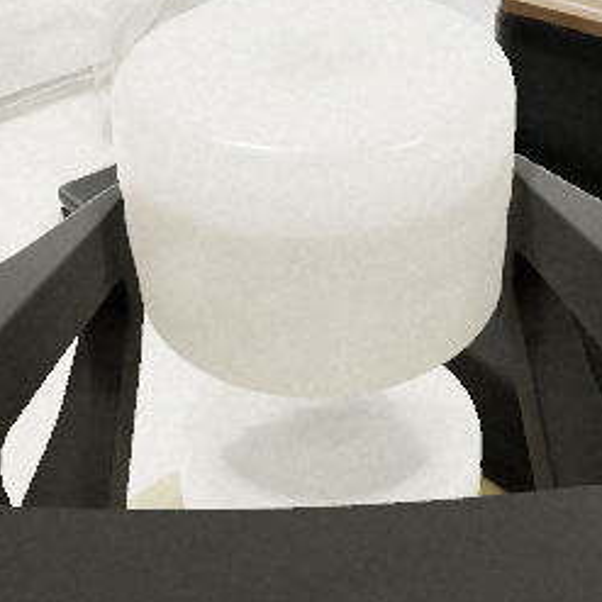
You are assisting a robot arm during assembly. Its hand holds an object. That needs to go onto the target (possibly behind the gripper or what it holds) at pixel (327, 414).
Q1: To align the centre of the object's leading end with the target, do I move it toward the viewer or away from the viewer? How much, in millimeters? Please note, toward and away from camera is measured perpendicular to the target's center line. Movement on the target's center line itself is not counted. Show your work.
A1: Leading end at x=320, y=263, target at x=327, y=414
Gap along the axis ≈ 32.6 mm
Pushed straight on, it lands at x=328, y=424
Its miss has a component of 10.2 px toward the viewer
Scale that way ≈ 3.97 px/mm
Offset = 10.2 / 3.97 = 2.6 mm
So: away, 2.6 mm
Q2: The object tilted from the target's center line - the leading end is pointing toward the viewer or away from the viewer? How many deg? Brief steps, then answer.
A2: If it were straight, the object would be seen about 57° from end-on
It's seen about 50° from end-on
Its upper end leans 57 - 50 = 7° toward the viewer, so its leading end points away from the viewer
So: away, 7°
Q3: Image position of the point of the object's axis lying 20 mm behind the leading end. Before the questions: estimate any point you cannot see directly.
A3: x=315, y=149
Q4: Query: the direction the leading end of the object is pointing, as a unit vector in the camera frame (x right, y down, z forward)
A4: [0.02, 0.84, 0.54]
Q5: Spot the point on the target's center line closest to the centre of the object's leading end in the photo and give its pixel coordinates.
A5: x=320, y=254
